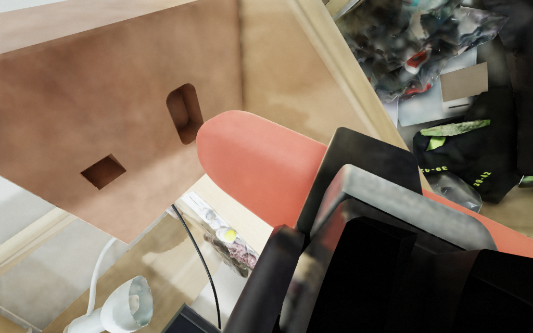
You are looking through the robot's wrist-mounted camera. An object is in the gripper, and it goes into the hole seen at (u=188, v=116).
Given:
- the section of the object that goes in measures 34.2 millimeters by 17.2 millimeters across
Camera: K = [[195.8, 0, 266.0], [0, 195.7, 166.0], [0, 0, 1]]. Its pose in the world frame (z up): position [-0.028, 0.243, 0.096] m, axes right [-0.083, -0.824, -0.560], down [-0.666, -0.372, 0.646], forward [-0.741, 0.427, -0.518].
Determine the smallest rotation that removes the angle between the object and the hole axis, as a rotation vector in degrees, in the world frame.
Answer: [0, 0, 1]

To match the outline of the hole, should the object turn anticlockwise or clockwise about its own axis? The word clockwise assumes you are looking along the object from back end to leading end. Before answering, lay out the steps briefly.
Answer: Across its leading end, its midline runs from x=194, y=146 to x=220, y=131
Matched to the hole, that would run from x=195, y=149 to x=220, y=128
So it's rolled about 11° clockwise
Answer: anticlockwise

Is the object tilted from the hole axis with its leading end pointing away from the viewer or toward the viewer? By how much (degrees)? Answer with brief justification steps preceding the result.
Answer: If it were straight, the object would be seen about 55° from end-on
It's seen about 56° from end-on
Its back end leans 56 - 55 = 1° away from the viewer, so its leading end points toward the viewer
Answer: 1° toward

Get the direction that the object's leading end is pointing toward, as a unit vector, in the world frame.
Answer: [0.19, 0.98, 0.01]

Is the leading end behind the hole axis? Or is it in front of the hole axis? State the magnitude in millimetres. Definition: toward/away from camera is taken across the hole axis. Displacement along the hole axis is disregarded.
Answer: 17.1 mm in front

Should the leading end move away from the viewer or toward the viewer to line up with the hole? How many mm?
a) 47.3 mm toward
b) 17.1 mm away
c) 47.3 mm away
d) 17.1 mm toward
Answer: b

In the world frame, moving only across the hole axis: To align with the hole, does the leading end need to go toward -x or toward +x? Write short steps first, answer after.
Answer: Move toward the bottom of the picture ≈ -3.9 mm, along [-0.53, 0.09, 0.84]
Move away from the viewer ≈ 17.1 mm, along [-0.83, 0.15, -0.54]
x: -3.9 × -0.53 + 17.1 × -0.83 = -12.1 mm
Answer: -x

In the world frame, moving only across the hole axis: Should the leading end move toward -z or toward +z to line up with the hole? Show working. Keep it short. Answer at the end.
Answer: Move toward the bottom of the picture ≈ -3.9 mm, along [-0.53, 0.09, 0.84]
Move away from the viewer ≈ 17.1 mm, along [-0.83, 0.15, -0.54]
z: -3.9 × 0.84 + 17.1 × -0.54 = -12.5 mm
Answer: -z

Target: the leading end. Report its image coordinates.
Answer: x=208, y=138

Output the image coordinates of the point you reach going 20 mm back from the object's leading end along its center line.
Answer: x=247, y=161

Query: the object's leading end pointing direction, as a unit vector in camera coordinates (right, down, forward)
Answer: [-0.83, -0.48, 0.28]

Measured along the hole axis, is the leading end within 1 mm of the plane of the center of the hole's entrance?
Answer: no

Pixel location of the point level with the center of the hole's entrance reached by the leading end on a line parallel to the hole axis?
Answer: x=160, y=109

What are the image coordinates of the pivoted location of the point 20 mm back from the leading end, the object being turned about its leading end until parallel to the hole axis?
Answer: x=246, y=161
